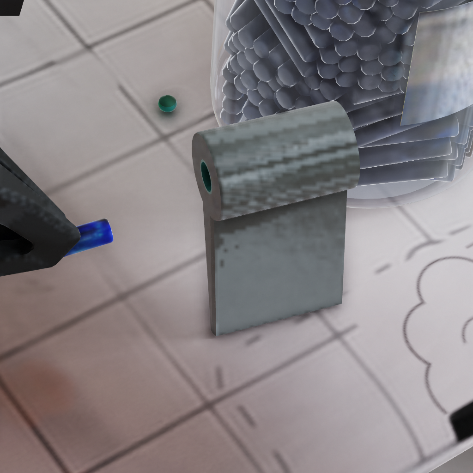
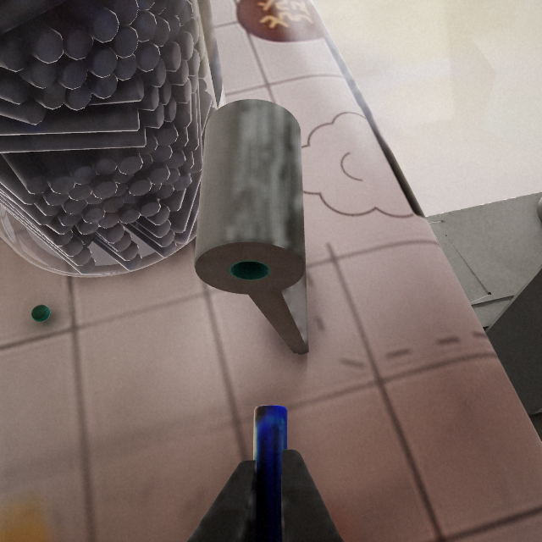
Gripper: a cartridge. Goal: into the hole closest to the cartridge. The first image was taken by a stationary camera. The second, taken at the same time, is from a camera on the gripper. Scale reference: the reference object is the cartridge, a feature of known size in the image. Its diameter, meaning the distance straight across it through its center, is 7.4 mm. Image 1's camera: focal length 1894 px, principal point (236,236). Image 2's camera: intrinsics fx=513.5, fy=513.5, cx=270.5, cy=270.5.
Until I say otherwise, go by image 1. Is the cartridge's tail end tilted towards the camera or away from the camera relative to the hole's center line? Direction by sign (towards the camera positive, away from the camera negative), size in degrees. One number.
-5

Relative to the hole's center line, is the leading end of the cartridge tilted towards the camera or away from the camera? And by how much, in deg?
towards, 5 deg

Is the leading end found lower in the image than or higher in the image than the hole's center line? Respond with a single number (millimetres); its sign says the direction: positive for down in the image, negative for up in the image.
8

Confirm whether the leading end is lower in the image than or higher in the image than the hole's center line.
lower

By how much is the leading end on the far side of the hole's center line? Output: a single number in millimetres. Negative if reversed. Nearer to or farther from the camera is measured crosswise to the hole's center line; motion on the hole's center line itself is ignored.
3

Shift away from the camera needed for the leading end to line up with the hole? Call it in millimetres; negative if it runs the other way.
-3

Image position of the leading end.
(110,229)

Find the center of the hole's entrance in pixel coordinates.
(206,176)

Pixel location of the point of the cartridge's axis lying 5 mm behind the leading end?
(93,234)

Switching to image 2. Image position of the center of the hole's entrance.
(249,270)

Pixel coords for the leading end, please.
(270,406)

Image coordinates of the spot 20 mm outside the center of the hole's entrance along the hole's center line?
(248,350)

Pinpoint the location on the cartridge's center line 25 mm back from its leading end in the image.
(270,532)

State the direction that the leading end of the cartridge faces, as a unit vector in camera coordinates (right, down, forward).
[0.01, -0.92, 0.38]

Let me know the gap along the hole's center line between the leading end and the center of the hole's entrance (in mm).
30 mm

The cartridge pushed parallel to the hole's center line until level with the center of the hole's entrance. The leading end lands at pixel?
(271,284)

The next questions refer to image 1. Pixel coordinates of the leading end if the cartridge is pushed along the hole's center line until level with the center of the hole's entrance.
(210,205)

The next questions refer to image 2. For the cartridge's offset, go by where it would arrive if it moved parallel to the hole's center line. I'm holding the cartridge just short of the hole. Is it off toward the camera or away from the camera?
It's off away from the camera.

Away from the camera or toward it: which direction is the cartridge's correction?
Toward the camera.
